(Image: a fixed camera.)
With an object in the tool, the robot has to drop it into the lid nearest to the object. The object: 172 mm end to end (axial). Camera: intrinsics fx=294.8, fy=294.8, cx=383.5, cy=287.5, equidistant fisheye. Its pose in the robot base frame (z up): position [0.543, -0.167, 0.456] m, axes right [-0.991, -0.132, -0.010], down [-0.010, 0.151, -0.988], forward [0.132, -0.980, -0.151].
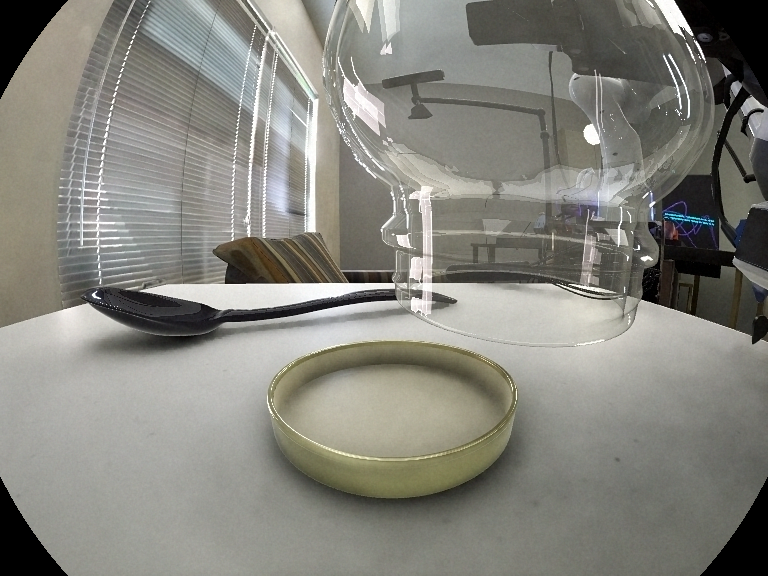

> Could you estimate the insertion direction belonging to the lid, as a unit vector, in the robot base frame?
[0.00, 0.00, -1.00]
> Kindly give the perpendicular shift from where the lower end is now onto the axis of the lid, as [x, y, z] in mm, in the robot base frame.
[30.3, -2.3, 0.0]
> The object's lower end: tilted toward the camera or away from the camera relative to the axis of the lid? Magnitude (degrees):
away, 6°
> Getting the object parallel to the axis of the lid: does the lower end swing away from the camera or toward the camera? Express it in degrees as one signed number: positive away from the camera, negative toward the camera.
-6
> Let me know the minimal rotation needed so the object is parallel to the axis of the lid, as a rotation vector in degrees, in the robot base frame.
[6, 0, 0]
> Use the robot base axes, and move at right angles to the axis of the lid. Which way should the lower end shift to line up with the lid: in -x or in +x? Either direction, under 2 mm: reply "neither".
+x
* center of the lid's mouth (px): (392, 379)
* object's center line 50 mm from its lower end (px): (515, 89)
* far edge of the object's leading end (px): (499, 270)
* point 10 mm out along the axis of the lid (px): (392, 344)
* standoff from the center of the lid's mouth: 23.3 mm
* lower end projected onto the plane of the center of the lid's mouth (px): (506, 383)
